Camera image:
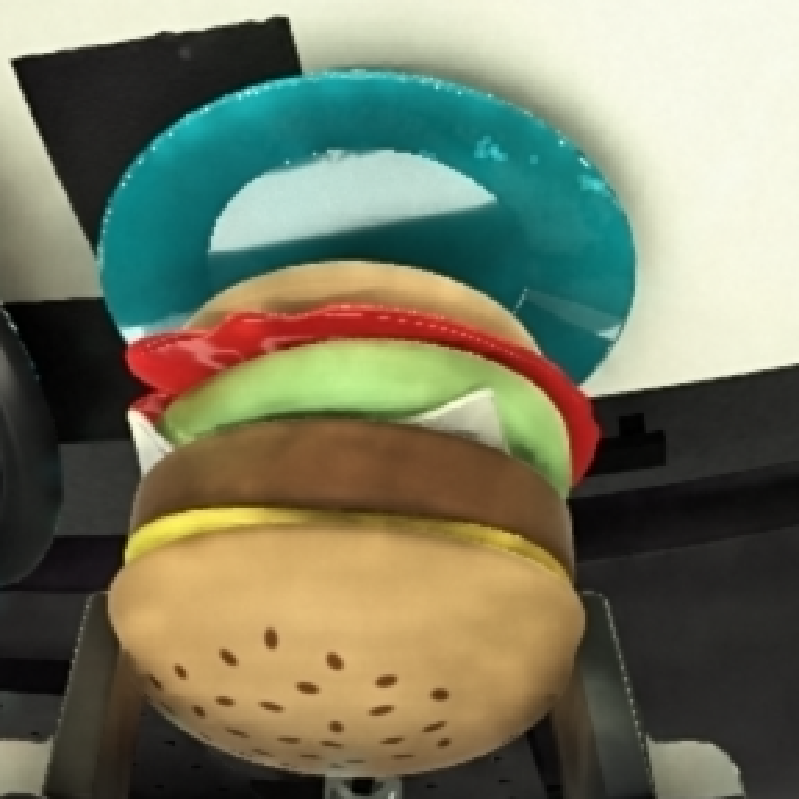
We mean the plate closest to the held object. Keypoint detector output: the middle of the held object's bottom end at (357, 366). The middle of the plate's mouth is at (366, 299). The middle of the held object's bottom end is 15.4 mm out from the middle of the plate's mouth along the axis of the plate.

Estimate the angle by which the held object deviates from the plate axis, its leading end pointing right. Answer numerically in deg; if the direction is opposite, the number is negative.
-1
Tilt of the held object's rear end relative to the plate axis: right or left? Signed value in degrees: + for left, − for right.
-1
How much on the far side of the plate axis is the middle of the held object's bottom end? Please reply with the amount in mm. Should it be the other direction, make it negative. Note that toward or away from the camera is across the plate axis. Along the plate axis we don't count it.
1.0
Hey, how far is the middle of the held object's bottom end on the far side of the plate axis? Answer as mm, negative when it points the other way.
1.0
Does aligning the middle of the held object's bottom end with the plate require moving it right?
Yes
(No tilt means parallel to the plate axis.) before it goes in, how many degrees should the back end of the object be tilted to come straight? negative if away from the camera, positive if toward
+5°
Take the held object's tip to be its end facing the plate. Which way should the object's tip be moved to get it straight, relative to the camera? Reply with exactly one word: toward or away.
away
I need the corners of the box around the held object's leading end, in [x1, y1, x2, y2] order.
[189, 255, 530, 451]
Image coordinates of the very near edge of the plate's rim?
(378, 87)
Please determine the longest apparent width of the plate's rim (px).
505 px
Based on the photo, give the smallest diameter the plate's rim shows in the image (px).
356 px
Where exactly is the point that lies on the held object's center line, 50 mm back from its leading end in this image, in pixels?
(345, 639)
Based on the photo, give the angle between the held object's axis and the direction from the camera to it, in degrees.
55°
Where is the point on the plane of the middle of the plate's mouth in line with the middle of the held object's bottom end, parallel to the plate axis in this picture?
(361, 302)
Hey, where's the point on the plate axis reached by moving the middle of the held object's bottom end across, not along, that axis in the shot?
(363, 363)
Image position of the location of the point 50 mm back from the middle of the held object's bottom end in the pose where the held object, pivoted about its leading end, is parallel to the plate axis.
(342, 629)
